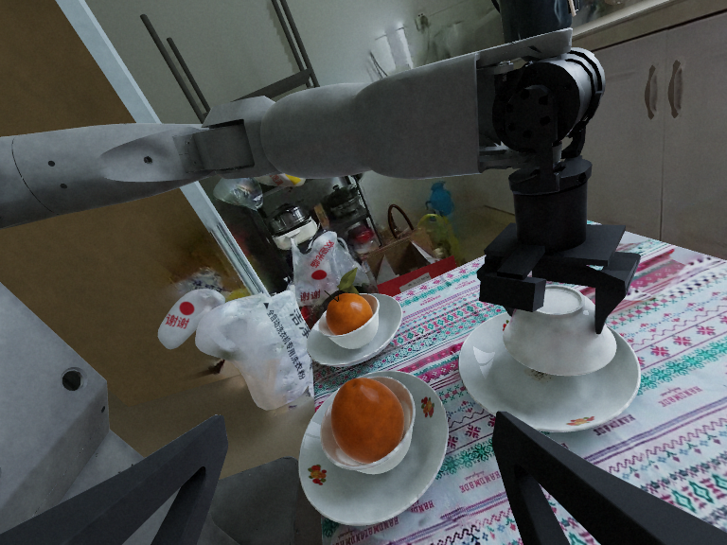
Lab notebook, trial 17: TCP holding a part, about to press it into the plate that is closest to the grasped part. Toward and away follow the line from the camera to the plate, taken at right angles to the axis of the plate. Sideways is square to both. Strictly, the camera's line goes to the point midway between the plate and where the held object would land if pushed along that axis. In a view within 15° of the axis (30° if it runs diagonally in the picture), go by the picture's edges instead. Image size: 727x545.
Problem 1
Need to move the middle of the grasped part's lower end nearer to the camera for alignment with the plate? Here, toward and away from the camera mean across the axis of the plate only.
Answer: yes

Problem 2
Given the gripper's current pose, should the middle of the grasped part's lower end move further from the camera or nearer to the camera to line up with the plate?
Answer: nearer

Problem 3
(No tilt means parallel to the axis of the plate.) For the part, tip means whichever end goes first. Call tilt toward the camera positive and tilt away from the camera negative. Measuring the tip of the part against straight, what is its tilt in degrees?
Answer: +2°

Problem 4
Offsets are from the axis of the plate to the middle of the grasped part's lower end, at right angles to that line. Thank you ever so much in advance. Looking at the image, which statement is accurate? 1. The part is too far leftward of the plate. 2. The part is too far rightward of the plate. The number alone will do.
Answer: 2

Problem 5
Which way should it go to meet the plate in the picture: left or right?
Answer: Left
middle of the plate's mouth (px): (537, 357)
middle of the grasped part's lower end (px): (555, 339)
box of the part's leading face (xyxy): [502, 309, 616, 376]
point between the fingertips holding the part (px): (553, 321)
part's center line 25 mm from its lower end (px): (554, 322)
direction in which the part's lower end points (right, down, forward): [0.29, 0.85, 0.44]
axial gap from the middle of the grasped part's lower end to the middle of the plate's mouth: 6.0 mm
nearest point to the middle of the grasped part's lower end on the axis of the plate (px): (536, 353)
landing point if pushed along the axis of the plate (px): (555, 342)
